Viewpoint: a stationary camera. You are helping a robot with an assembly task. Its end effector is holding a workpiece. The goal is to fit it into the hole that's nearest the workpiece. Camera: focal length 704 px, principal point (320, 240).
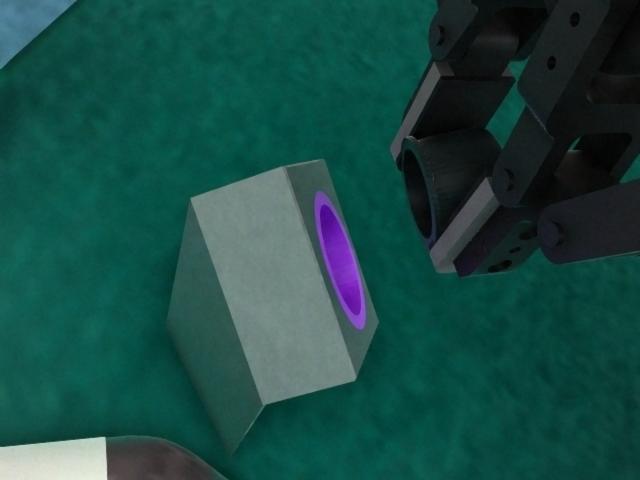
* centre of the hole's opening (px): (341, 259)
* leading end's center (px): (417, 194)
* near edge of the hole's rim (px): (329, 264)
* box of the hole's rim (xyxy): [320, 204, 360, 315]
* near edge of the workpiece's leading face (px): (430, 189)
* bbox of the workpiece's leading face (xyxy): [400, 137, 435, 250]
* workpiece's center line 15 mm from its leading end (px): (469, 181)
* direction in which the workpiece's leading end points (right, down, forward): [-0.97, 0.23, -0.07]
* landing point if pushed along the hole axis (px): (329, 222)
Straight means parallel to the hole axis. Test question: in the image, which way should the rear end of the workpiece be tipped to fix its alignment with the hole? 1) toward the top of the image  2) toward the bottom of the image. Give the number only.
1
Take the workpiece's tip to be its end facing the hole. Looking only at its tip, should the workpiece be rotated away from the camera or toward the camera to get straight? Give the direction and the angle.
Away from the camera, 17°
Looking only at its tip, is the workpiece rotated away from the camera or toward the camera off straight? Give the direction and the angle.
Toward the camera, 17°
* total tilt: 17°
